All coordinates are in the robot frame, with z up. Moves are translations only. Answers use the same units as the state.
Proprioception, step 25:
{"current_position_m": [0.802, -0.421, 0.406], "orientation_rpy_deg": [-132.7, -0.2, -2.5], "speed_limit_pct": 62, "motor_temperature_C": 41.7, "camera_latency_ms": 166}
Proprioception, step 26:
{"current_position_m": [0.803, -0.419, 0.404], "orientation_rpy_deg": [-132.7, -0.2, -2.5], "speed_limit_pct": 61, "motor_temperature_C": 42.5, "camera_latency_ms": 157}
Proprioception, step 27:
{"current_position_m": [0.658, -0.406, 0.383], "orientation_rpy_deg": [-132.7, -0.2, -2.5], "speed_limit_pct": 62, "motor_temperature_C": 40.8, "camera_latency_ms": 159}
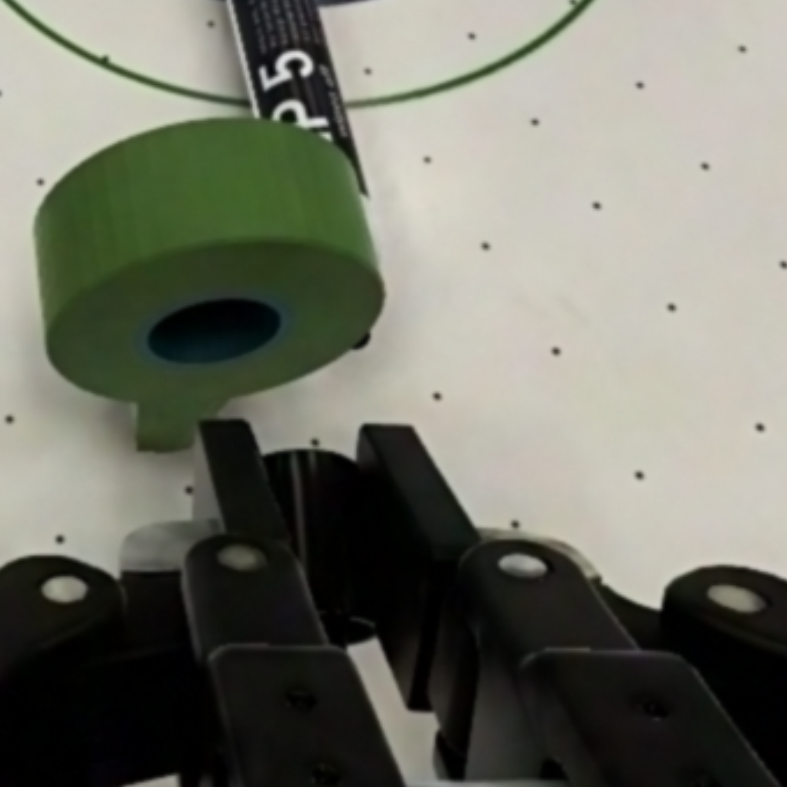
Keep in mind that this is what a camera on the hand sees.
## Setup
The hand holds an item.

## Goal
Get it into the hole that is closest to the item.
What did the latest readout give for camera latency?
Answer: 159 ms

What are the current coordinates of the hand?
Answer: [0.658, -0.406, 0.383]
